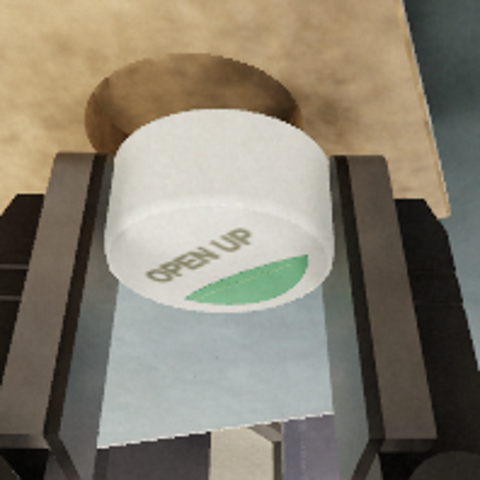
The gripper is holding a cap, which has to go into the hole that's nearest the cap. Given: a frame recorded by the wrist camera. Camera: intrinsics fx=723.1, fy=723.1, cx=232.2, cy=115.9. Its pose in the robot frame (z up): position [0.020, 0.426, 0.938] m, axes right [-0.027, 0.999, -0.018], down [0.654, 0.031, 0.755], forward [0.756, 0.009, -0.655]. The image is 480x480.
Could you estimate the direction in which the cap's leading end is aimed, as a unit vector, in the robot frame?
[-0.02, 0.01, -1.00]

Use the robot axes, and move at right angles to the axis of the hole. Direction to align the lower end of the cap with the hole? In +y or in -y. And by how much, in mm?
-y, 4.4 mm

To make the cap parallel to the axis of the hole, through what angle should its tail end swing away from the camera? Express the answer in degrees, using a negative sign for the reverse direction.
-1

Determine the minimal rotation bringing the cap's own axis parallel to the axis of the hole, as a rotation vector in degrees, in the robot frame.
[0, -1, 0]

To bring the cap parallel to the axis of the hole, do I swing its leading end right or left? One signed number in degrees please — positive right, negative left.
0

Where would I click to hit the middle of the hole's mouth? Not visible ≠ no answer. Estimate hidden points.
(194, 131)

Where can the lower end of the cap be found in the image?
(221, 177)

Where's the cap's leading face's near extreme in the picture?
(227, 108)

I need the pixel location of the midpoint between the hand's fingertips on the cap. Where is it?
(219, 230)

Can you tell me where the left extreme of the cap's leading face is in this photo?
(113, 172)

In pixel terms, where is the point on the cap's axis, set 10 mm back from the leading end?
(219, 239)

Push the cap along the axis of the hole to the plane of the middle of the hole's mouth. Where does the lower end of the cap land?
(223, 130)

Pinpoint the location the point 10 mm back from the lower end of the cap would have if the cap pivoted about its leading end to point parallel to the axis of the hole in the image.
(219, 238)

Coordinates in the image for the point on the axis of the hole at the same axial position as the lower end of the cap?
(191, 179)
